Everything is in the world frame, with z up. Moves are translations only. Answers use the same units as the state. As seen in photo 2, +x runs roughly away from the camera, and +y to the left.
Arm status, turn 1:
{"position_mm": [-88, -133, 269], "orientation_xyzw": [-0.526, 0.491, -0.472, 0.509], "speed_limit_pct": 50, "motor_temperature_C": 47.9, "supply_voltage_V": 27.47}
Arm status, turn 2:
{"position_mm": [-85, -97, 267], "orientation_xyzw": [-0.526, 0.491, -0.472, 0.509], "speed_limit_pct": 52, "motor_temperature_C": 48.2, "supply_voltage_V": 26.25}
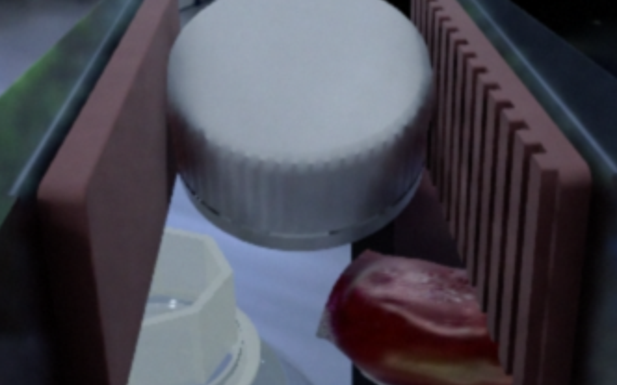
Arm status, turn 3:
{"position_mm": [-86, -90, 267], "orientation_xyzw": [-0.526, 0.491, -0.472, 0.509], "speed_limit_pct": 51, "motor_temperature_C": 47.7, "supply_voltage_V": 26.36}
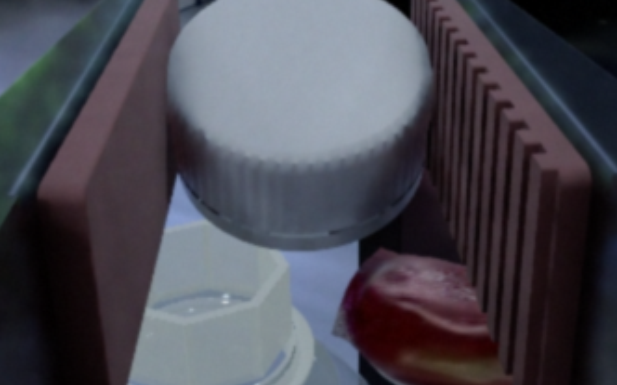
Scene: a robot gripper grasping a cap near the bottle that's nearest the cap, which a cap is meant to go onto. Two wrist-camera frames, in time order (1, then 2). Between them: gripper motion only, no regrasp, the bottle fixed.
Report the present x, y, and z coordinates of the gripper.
[-86, -90, 267]
